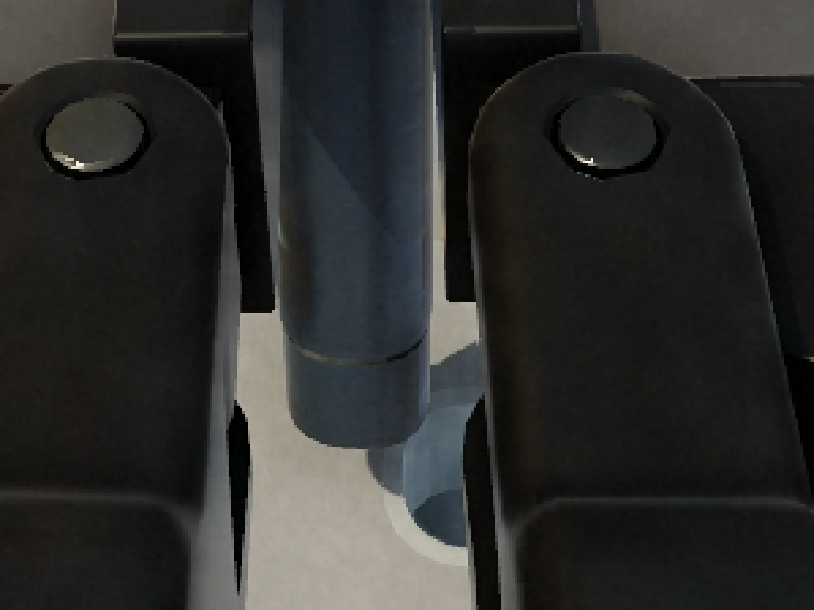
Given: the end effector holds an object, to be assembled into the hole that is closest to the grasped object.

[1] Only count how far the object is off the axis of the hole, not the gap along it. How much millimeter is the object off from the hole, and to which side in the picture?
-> 10 mm to the left

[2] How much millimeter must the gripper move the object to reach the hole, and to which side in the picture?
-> 10 mm to the right

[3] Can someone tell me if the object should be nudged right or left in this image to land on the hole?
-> It should be nudged right.

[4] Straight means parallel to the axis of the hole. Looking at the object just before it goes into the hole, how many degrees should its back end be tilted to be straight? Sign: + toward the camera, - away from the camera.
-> +3°
